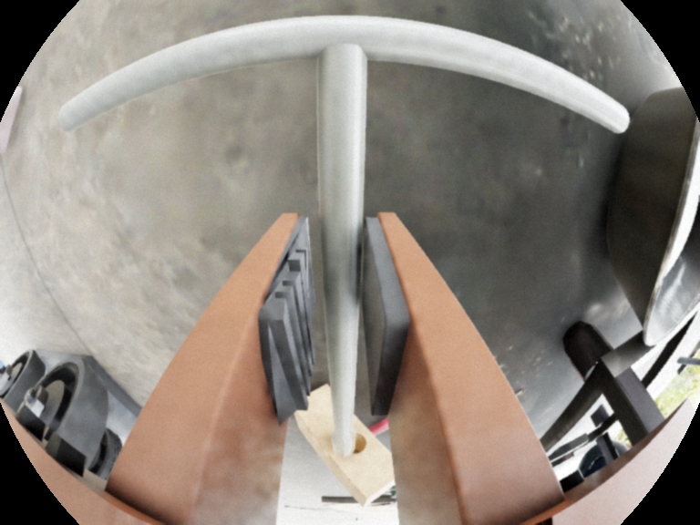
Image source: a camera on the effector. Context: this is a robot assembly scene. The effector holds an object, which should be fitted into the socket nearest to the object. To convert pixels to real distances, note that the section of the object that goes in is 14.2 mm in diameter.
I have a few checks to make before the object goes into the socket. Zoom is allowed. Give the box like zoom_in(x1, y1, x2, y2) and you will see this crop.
zoom_in(280, 410, 380, 510)
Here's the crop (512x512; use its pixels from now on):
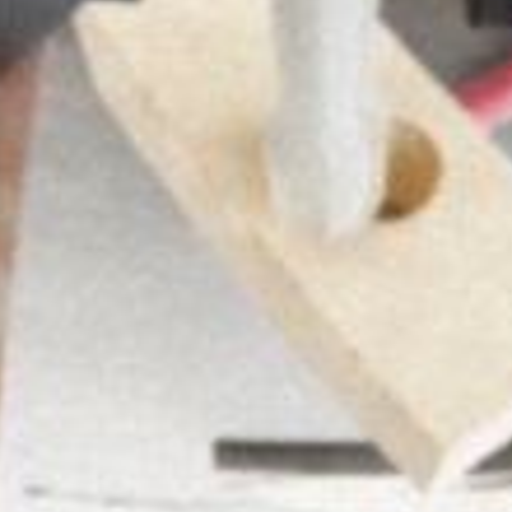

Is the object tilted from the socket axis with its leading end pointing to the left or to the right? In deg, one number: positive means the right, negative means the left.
0

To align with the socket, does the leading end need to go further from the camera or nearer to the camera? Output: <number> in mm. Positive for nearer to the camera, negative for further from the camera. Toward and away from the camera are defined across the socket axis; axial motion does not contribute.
-5.0

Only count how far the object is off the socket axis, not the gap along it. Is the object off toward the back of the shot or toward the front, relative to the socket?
Toward the front

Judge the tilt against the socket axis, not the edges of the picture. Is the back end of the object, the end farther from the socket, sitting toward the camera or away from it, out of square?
Toward the camera

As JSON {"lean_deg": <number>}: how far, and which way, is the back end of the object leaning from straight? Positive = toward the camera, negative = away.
{"lean_deg": 2}

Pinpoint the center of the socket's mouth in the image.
[379, 167]

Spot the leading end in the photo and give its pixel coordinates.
[327, 188]

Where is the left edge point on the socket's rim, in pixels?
[315, 167]

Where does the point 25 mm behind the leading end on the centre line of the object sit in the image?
[325, 125]

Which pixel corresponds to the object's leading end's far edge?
[328, 140]

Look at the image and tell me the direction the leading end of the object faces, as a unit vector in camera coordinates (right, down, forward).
[-0.01, 0.86, 0.52]

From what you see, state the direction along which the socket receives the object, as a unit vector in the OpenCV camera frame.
[-0.01, 0.87, 0.49]

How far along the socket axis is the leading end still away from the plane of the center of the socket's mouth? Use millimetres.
4.7 mm

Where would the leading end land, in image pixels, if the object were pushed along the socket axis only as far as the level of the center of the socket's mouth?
[327, 200]
